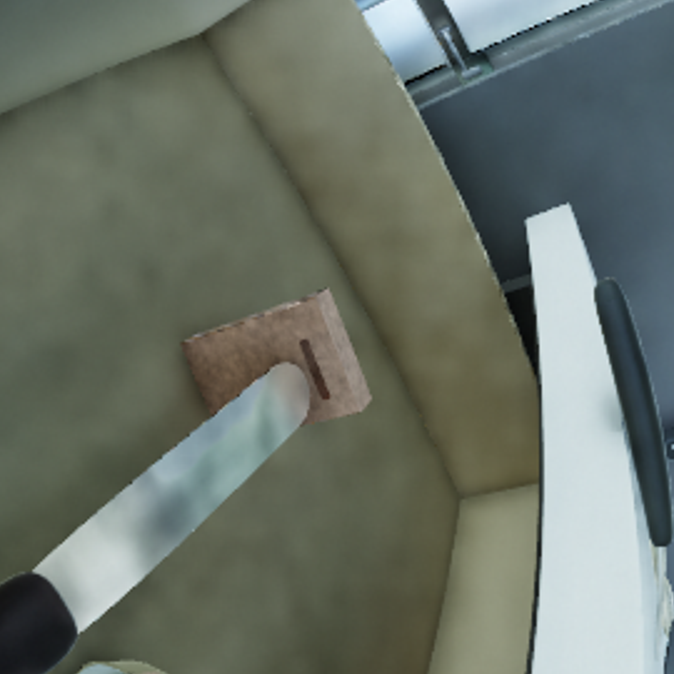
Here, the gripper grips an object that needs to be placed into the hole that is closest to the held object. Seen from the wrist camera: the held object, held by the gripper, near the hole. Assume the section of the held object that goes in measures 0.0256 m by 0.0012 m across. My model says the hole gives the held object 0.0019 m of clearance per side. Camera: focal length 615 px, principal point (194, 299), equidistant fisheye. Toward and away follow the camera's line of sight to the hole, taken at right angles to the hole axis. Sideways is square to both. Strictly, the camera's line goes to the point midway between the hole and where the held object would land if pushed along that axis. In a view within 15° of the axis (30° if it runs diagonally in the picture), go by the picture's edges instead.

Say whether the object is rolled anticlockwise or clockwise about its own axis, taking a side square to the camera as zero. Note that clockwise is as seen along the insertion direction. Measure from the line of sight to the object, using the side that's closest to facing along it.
clockwise
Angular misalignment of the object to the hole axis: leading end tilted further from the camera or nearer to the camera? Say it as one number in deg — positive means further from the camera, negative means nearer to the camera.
-5.9
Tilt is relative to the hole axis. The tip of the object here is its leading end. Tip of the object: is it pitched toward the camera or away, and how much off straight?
Toward, 5.9°
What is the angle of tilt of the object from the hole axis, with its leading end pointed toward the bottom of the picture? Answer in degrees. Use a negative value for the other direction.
-0.3
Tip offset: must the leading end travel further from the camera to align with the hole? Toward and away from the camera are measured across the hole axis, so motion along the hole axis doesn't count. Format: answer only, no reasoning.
no
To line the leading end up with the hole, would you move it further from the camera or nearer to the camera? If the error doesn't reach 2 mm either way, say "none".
nearer
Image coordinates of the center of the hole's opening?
(314, 370)
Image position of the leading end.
(305, 378)
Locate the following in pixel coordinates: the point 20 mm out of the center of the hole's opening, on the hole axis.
(296, 387)
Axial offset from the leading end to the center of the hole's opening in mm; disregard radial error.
1.1 mm
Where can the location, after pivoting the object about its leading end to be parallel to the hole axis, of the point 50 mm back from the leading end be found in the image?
(252, 426)
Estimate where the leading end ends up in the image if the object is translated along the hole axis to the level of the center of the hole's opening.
(306, 377)
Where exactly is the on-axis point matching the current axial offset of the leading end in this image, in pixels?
(313, 371)
